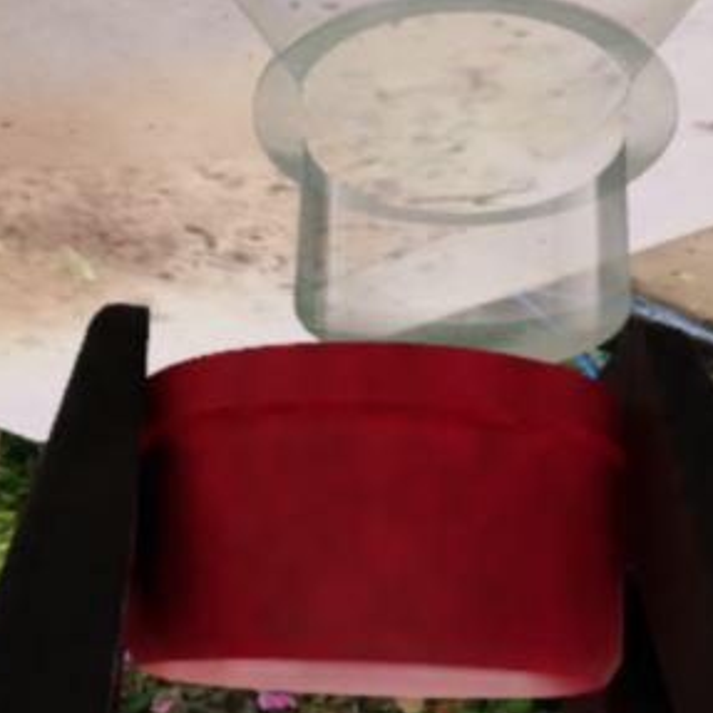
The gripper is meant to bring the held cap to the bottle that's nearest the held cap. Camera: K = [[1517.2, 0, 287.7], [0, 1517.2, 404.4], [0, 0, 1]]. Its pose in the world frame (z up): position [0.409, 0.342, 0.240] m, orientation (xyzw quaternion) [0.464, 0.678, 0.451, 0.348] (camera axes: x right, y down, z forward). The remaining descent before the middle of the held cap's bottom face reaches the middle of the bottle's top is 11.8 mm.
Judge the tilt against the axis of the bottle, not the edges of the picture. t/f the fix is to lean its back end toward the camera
true

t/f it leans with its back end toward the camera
false

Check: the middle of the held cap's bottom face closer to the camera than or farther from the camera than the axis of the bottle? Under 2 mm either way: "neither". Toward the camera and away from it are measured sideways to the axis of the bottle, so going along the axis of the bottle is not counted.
closer

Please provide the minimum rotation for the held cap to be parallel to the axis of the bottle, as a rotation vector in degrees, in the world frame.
[3, -6, 0]

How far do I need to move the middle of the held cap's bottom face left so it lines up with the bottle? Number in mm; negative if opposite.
-5.7

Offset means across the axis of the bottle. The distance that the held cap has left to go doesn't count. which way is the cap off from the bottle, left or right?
left

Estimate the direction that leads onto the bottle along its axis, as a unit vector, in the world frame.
[0.00, 0.00, -1.00]

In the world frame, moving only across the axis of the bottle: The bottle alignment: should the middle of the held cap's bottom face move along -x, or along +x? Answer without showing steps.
+x
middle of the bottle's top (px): (460, 311)
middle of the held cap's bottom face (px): (376, 408)
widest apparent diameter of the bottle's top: 337 px
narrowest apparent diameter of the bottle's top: 137 px
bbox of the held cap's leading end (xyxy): [135, 340, 622, 458]
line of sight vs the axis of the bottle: 65.7°
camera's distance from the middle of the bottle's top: 11.5 cm
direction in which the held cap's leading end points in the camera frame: [0.04, -0.97, 0.24]
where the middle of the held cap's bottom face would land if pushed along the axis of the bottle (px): (382, 248)
